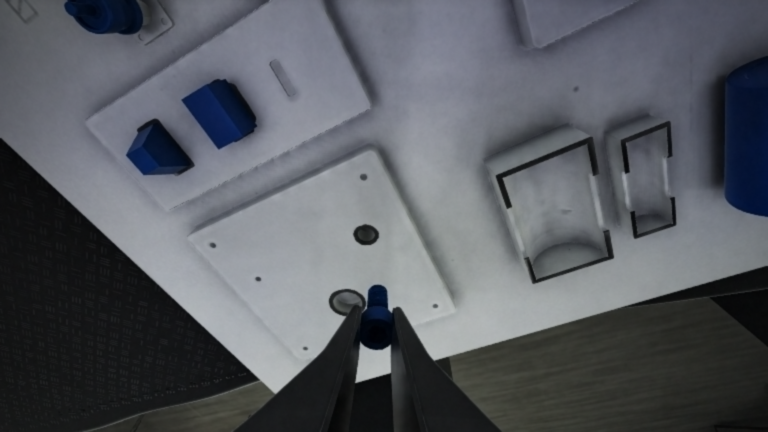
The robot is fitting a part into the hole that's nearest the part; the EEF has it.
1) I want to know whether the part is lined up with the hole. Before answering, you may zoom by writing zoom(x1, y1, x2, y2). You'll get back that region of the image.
zoom(290, 200, 460, 370)
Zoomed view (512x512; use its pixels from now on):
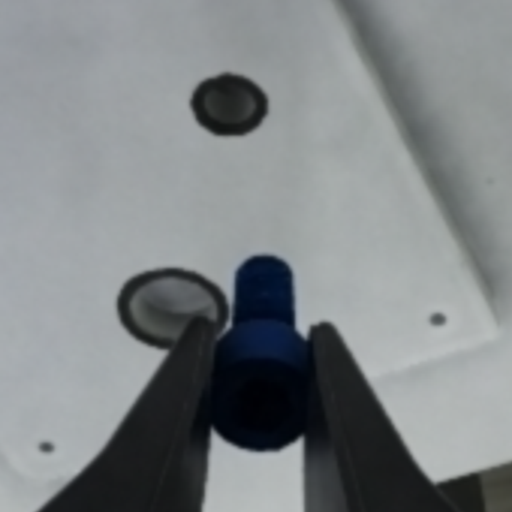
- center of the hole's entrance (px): (229, 106)
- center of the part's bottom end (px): (264, 278)
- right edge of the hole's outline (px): (255, 108)
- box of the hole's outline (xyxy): [203, 84, 255, 127]
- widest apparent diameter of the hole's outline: 52 px
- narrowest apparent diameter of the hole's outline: 43 px
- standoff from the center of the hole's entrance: 35.7 mm
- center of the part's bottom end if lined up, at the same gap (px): (211, 247)
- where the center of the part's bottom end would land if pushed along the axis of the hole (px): (272, 134)

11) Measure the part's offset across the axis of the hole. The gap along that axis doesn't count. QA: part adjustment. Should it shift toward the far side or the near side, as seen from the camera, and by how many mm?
Near side, 5.0 mm

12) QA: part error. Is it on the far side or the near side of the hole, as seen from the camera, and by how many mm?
Far side, 5.0 mm

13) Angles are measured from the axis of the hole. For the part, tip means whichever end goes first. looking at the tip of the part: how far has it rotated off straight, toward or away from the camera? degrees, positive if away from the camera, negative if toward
+13°
